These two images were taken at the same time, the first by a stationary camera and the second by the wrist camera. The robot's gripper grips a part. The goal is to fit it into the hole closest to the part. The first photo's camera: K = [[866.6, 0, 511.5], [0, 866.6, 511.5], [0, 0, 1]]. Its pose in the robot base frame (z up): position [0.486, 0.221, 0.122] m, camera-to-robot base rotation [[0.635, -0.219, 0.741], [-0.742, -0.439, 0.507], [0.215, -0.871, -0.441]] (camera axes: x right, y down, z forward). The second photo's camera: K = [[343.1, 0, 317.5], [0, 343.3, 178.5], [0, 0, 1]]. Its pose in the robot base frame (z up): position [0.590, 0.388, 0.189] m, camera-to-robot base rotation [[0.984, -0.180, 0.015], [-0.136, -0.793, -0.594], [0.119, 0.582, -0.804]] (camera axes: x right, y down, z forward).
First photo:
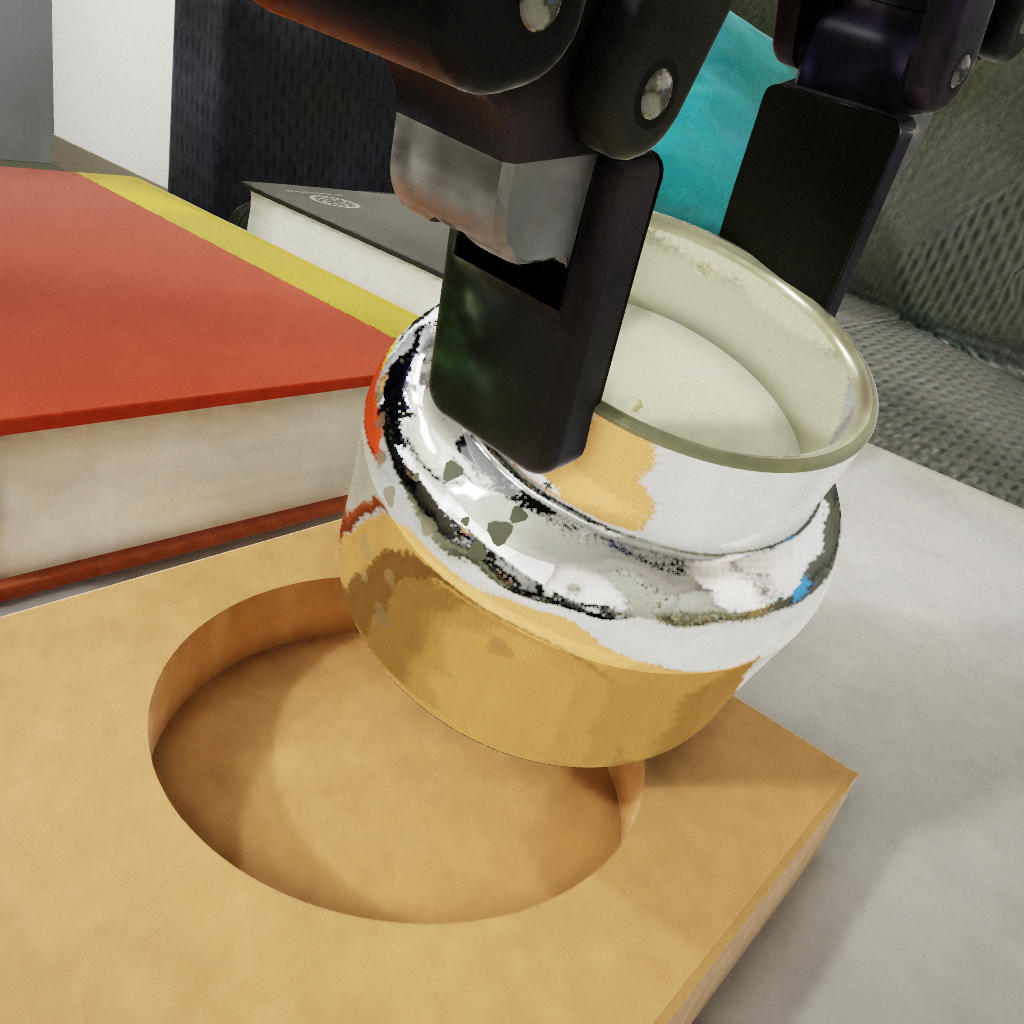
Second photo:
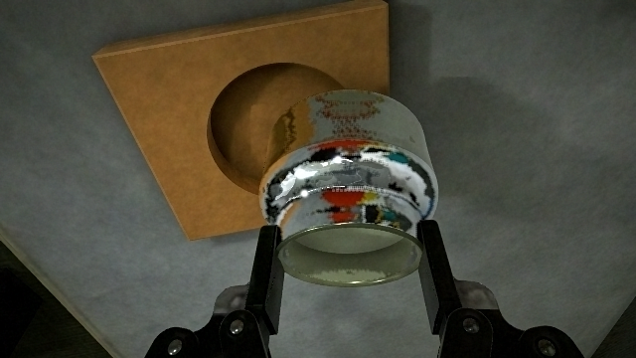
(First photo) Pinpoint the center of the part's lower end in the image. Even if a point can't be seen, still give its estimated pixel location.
(541, 583)
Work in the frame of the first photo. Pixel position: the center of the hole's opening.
(409, 709)
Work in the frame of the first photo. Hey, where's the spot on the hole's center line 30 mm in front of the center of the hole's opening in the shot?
(440, 563)
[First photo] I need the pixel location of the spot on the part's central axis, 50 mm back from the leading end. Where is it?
(648, 381)
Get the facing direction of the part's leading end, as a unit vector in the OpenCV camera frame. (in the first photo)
[-0.30, 0.66, 0.69]
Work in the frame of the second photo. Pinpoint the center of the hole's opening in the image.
(286, 139)
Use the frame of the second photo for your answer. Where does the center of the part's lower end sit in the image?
(345, 147)
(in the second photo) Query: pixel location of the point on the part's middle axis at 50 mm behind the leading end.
(348, 234)
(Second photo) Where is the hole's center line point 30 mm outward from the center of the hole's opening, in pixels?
(288, 170)
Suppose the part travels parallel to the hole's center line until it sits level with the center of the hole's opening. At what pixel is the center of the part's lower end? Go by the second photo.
(339, 131)
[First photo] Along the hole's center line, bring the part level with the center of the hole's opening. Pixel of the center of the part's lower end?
(522, 654)
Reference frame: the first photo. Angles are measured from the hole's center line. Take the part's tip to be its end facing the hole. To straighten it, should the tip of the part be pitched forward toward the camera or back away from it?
The tip should be pitched forward toward the camera.
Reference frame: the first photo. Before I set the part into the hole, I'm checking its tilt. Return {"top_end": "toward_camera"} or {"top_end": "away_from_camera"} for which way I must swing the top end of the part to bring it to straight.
{"top_end": "away_from_camera"}
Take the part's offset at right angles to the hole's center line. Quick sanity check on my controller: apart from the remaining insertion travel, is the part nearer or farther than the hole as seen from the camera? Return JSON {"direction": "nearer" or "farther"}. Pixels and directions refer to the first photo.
{"direction": "farther"}
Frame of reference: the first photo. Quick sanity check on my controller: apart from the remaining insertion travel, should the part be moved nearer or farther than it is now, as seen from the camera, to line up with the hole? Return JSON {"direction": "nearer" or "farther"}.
{"direction": "nearer"}
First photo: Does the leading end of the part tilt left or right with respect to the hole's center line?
Left
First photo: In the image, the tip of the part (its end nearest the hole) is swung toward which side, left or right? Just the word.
left
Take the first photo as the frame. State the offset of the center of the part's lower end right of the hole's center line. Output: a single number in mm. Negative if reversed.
17.9
